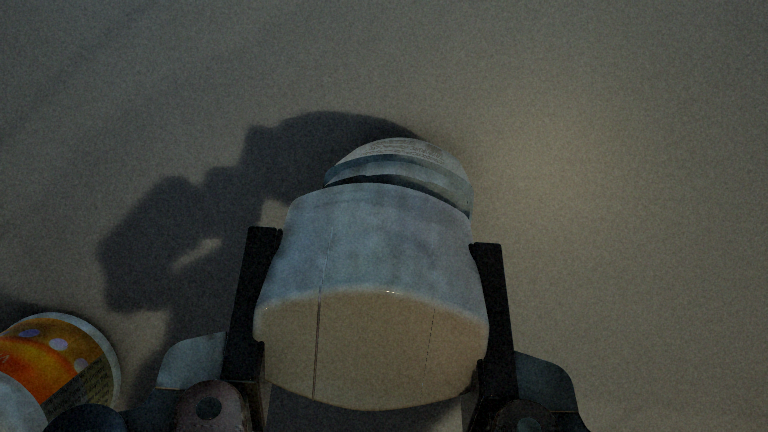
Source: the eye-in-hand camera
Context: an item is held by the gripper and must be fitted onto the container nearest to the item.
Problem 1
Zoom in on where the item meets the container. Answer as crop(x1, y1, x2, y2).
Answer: crop(230, 92, 570, 432)
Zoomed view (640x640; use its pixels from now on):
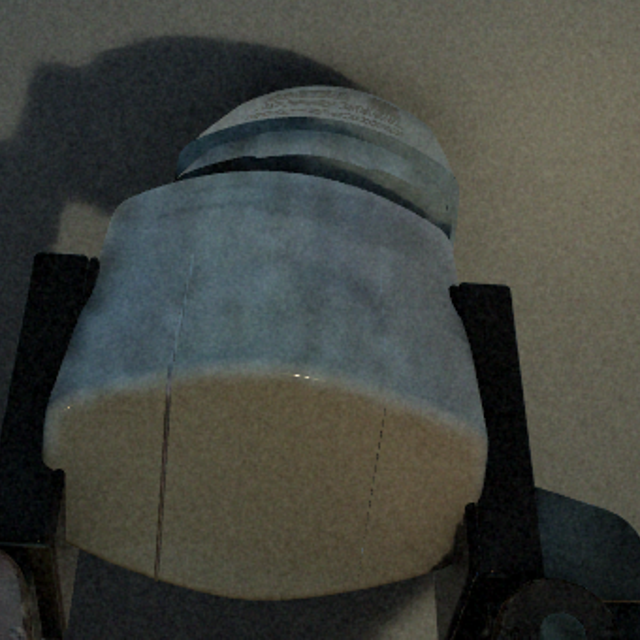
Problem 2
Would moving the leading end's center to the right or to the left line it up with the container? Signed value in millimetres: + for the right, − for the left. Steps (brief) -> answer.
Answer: Leading end at (278, 275), container at (304, 247)
Gap along the axis ≈ 6.7 mm
Pushed straight on, it lands at (281, 265)
Its miss has a component of 23.0 px to the left
Scale that way ≈ 7.28 px/mm
Offset = 23.0 / 7.28 = 3.2 mm
=> 3.2
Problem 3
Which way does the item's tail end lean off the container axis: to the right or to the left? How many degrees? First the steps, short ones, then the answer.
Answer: Leading end at (278, 275)
30 mm back along its center line: (273, 405)
If it were straight, that would be at (258, 334)
The difference has a component of 13.3 px to the right
At about 9.06 px/mm, that's 13.3 / 9.06 = 1.5 mm
Its tail end leans asin(1.5 / 30) = 3° that way, so its leading end points to the left
=> right, 3°
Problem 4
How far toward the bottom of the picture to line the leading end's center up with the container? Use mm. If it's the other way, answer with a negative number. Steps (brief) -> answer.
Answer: Leading end at (278, 275), container at (304, 247)
Gap along the axis ≈ 6.7 mm
Pushed straight on, it lands at (281, 265)
Its miss has a component of 18.3 px toward the bottom of the picture
Scale that way ≈ 7.15 px/mm
Offset = 18.3 / 7.15 = 2.6 mm
=> -2.6
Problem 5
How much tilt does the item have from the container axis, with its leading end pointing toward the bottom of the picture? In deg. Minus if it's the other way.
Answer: -16
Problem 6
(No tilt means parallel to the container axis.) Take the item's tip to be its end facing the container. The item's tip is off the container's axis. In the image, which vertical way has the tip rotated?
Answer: Up
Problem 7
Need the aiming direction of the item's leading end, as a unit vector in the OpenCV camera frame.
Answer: [0.01, -0.45, 0.89]
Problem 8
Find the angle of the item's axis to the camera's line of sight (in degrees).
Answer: 29°
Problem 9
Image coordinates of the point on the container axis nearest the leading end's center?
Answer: (302, 256)
